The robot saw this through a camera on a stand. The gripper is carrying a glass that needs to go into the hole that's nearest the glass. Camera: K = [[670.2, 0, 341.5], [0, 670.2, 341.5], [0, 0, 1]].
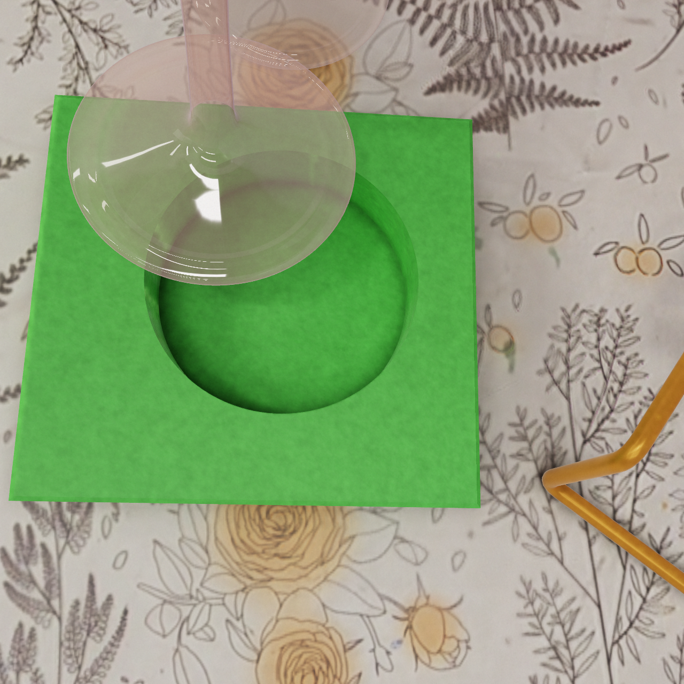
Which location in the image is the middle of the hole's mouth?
(283, 276)
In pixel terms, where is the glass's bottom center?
(216, 156)
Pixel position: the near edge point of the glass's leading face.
(234, 286)
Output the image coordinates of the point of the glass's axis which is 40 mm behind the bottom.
(207, 40)
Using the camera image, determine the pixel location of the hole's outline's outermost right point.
(416, 259)
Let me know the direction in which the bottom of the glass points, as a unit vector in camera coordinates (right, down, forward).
[-0.14, 0.29, 0.95]
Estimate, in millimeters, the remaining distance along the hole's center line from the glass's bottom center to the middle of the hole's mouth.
12 mm
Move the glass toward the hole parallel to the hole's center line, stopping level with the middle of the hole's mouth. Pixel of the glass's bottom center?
(221, 178)
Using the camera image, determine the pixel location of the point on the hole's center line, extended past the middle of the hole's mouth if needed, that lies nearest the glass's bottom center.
(283, 262)
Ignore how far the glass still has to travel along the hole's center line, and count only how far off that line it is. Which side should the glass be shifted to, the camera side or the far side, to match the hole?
The camera side, 29 mm.
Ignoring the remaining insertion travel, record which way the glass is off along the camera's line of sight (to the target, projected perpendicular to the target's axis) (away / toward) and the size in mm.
Away, 29 mm
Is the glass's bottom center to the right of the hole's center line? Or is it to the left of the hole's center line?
Left
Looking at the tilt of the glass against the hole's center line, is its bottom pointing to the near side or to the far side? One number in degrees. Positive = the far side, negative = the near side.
-5
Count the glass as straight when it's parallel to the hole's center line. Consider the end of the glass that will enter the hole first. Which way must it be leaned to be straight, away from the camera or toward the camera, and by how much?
Away from the camera, 5°
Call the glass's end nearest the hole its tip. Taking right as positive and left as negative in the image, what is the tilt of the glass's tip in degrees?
-4°
